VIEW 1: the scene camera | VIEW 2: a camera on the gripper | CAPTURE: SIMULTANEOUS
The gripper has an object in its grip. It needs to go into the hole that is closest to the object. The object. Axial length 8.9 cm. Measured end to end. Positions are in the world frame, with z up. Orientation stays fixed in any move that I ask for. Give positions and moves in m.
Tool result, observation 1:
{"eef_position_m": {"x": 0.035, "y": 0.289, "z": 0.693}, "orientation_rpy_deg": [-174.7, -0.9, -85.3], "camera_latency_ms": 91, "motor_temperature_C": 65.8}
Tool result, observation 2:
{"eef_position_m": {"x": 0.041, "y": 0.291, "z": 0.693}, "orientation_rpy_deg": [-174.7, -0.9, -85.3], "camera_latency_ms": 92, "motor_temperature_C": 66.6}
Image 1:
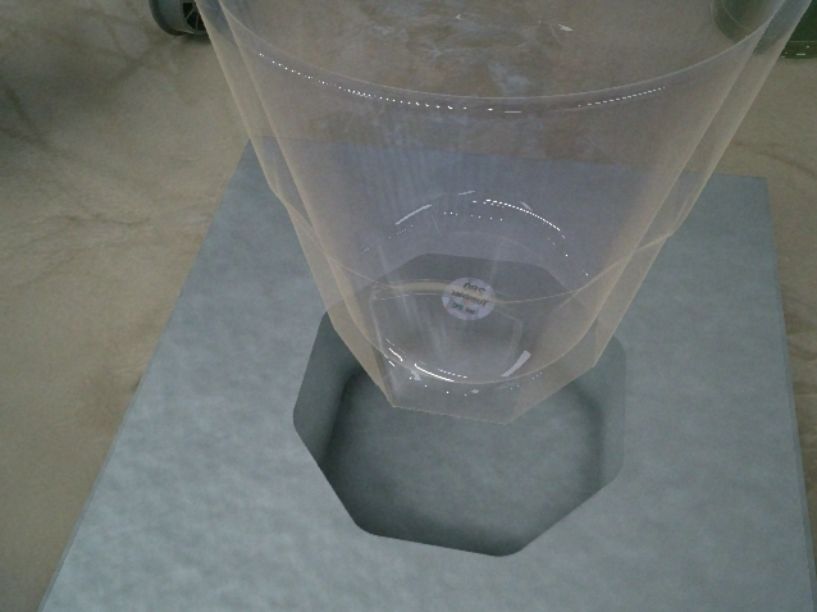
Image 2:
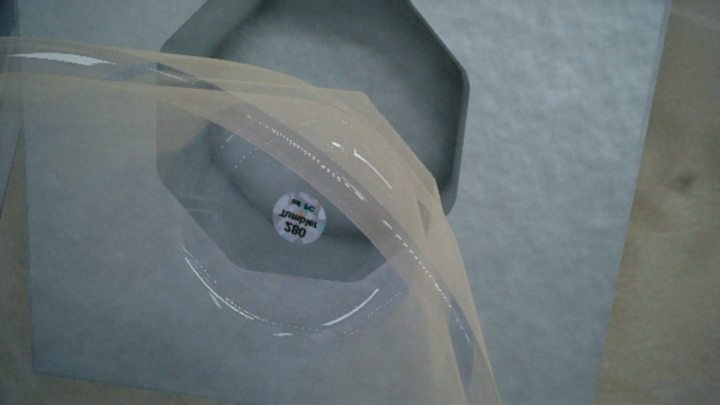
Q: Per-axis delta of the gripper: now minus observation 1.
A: {"x": 0.006, "y": 0.002, "z": 0.000}
